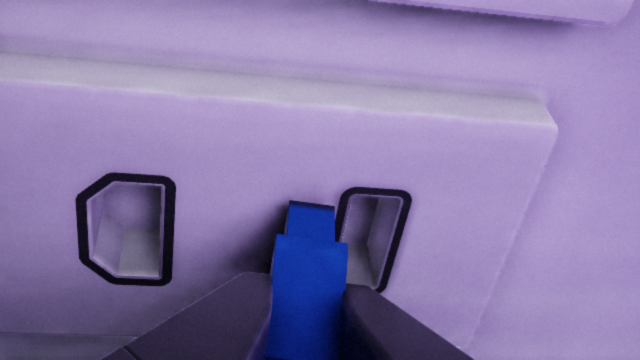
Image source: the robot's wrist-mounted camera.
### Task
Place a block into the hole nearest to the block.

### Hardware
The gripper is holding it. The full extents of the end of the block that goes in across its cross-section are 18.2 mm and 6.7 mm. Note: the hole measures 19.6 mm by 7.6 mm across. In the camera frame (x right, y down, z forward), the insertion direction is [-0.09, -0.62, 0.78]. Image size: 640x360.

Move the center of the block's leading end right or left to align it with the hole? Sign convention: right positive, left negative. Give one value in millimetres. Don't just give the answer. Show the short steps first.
Leading end at [303, 249], hole at [364, 244]
Gap along the axis ≈ 2.9 mm
Pushed straight in, it lands at [301, 236]
Its miss has a component of 61.0 px left
Scale that way ≈ 6.34 px/mm
Offset = 61.0 / 6.34 = 9.6 mm
Answer: 9.6

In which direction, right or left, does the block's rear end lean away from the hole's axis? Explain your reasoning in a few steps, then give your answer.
Leading end at [303, 249]
20 mm back along its center line: [298, 351]
If it were straight, that would be at [313, 353]
The difference has a component of 14.8 px left
At about 7.6 px/mm, that's 14.8 / 7.6 = 1.9 mm
Its rear end leans asin(1.9 / 20) = 5° that way, so its leading end points right
Answer: Left

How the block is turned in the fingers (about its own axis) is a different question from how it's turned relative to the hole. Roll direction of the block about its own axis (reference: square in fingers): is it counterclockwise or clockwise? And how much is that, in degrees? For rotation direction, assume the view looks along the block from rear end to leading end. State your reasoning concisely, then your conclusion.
Across its leading end, its midline runs from [281, 246] to [324, 252]
Square in the fingers, that would run from [281, 246] to [324, 251]
So it's rolled about 1° clockwise
Answer: Clockwise, 1 degree

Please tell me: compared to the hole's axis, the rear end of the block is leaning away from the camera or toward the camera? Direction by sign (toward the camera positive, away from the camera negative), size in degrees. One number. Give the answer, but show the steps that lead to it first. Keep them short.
If it were straight, the block would be seen about 44° from end-on
It's seen about 42° from end-on
Its rear end leans 44 - 42 = 2° toward the camera, so its leading end points away from the camera
Answer: 2

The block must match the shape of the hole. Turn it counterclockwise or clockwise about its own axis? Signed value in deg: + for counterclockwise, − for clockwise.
0

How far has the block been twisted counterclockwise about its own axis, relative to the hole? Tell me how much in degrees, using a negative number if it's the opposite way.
0

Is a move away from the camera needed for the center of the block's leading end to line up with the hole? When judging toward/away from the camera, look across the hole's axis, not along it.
Yes

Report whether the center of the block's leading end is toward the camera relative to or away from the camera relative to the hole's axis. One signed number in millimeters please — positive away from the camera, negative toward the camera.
-3.9

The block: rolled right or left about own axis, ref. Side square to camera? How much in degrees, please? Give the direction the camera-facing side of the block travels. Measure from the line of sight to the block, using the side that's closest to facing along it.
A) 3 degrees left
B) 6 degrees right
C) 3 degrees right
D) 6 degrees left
B

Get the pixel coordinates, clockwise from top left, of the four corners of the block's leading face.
[289, 199], [334, 206], [315, 293], [274, 288]

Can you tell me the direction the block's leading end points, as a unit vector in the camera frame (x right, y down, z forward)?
[0.01, -0.59, 0.81]

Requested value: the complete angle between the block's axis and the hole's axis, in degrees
6 degrees
